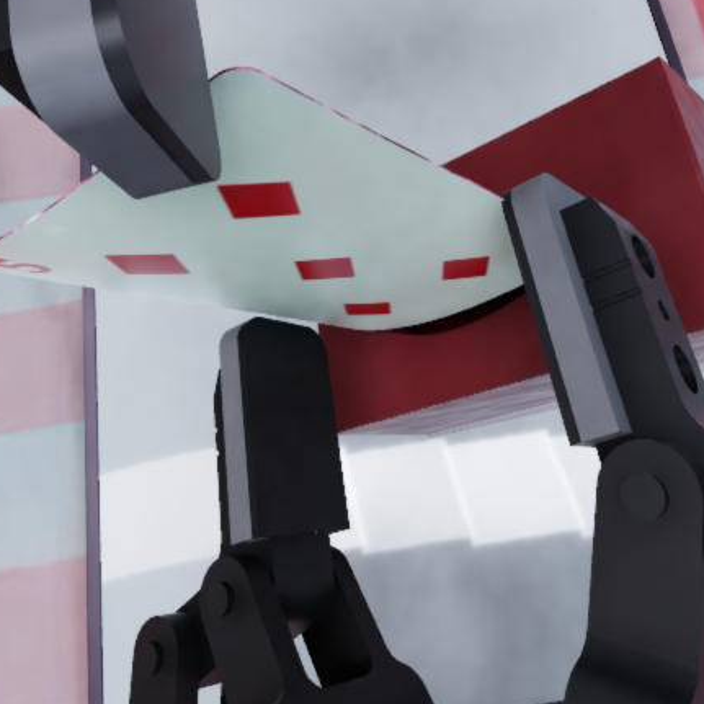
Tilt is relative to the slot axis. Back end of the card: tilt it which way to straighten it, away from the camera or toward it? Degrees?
Away from the camera, 3°

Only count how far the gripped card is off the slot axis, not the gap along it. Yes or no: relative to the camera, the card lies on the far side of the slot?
No

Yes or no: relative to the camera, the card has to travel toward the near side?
No

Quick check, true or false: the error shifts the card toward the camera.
True
